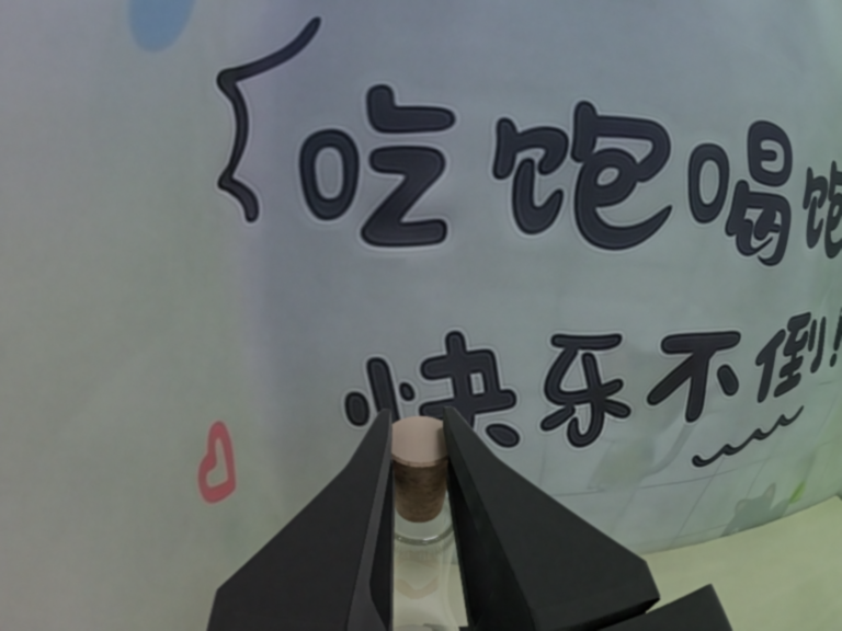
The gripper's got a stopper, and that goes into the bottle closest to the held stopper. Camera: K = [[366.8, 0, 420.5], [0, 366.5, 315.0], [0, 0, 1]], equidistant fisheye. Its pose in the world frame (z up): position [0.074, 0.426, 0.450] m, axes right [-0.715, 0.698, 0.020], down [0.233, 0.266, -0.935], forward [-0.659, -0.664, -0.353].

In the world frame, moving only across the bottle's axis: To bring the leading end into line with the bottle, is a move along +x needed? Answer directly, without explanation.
Yes
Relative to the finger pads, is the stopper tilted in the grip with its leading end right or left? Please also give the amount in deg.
2 degrees left
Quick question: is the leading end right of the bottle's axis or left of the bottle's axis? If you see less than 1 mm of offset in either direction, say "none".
none
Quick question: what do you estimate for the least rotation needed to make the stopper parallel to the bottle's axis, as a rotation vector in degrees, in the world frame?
[1, -1, 0]
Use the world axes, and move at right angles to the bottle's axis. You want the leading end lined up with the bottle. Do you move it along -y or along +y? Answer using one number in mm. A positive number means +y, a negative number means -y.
1.2
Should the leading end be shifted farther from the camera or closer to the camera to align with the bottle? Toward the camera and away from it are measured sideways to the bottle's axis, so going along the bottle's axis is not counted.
Closer
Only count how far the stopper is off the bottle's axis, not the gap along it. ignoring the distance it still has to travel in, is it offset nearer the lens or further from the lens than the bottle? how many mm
further from the lens, 1.6 mm
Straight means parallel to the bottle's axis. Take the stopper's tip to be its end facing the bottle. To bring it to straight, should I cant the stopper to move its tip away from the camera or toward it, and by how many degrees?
Tip toward the camera, 2°
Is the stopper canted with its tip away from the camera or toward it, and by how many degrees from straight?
Tip away from the camera, 2°
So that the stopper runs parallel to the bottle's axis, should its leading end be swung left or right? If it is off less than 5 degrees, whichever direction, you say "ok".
ok
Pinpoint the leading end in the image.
(418, 505)
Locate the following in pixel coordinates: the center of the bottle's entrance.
(418, 512)
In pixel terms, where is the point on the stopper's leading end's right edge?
(442, 506)
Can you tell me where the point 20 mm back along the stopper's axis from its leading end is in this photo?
(419, 468)
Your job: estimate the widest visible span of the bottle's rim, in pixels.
62
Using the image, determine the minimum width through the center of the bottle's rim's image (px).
46
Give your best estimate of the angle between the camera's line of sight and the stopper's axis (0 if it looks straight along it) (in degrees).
38
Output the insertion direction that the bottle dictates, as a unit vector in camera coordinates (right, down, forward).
[-0.02, 0.94, 0.35]
